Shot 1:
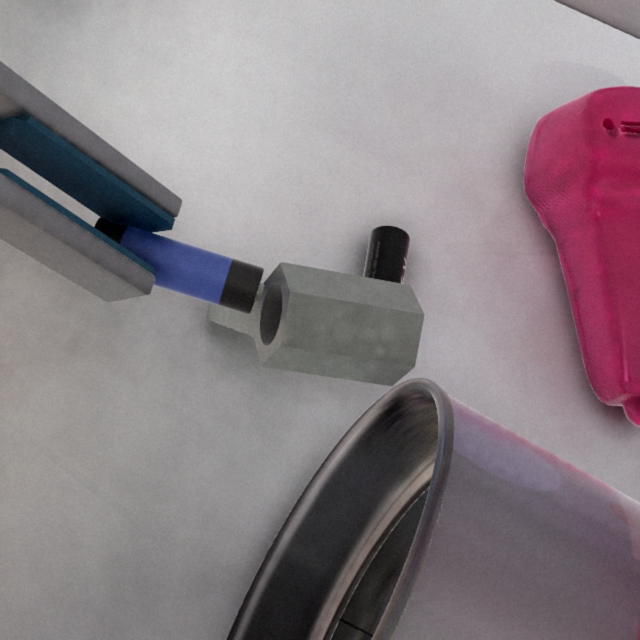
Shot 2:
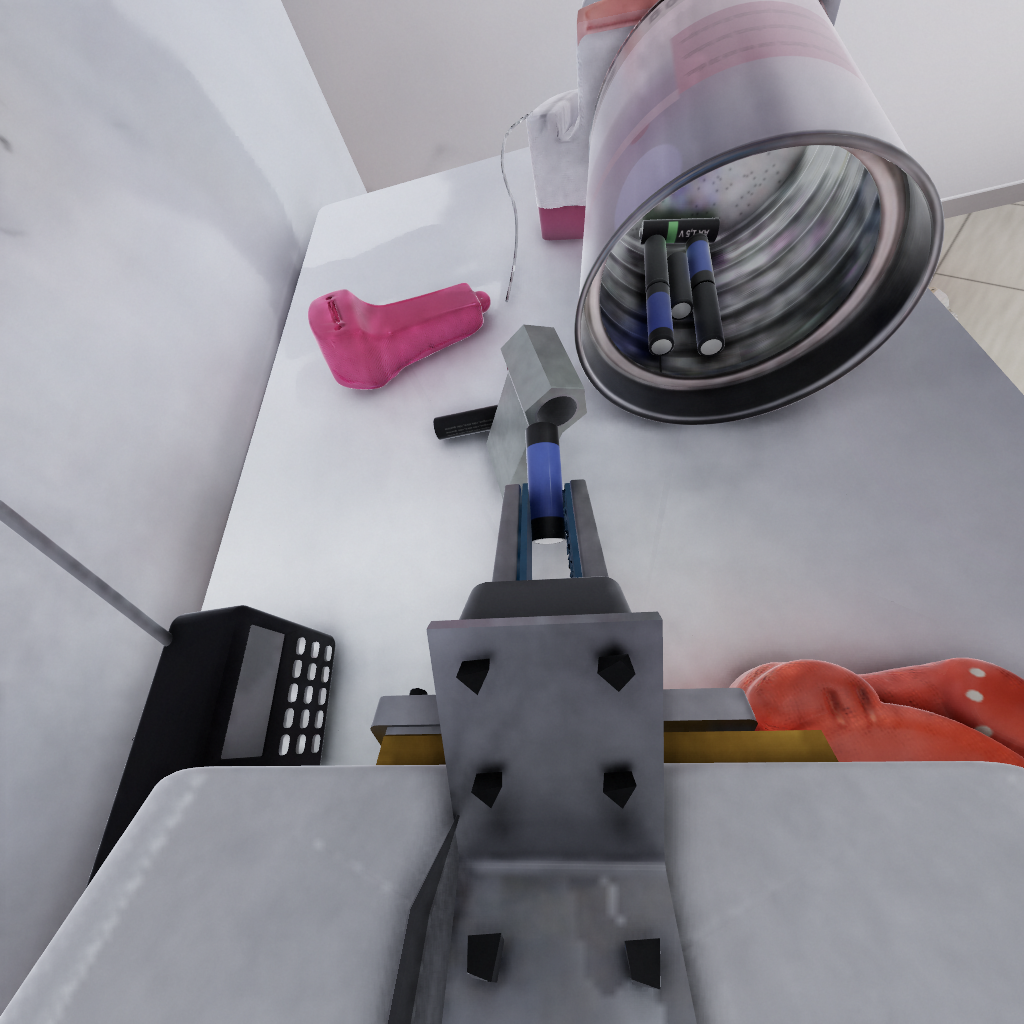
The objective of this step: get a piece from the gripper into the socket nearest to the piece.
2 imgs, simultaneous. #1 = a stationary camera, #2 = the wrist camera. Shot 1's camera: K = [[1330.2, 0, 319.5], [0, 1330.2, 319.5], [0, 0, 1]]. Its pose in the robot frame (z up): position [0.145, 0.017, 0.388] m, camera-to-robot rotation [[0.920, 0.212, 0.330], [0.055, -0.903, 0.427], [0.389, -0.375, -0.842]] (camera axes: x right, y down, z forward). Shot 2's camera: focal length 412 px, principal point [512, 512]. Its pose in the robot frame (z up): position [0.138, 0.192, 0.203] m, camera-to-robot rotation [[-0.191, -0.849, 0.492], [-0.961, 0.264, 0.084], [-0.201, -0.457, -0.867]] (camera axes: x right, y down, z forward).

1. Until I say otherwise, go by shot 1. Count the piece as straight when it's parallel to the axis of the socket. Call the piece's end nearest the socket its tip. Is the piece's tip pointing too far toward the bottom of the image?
Yes

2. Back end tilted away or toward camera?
away

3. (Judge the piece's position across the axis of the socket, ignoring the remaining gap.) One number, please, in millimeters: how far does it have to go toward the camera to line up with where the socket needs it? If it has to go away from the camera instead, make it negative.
+6.5 mm

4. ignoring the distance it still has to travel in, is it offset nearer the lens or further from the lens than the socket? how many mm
further from the lens, 6.5 mm
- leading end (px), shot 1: [262, 293]
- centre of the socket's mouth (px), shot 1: [270, 314]
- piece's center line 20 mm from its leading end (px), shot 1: [195, 272]
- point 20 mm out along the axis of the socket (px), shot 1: [203, 303]
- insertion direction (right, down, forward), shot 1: [0.92, 0.15, 0.36]
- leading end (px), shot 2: [541, 426]
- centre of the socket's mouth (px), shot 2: [556, 412]
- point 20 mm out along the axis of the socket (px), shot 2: [572, 447]
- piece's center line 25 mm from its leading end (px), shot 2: [544, 481]
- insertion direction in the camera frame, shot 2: [-0.25, -0.83, 0.50]
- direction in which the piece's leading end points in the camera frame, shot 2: [-0.04, -0.96, 0.26]
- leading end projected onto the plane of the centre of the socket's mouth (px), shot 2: [540, 423]
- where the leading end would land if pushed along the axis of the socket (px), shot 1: [266, 293]

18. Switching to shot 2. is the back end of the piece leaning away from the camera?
yes

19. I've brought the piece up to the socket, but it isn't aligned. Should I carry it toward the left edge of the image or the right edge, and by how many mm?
The right edge, 8.2 mm

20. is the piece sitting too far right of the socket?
no
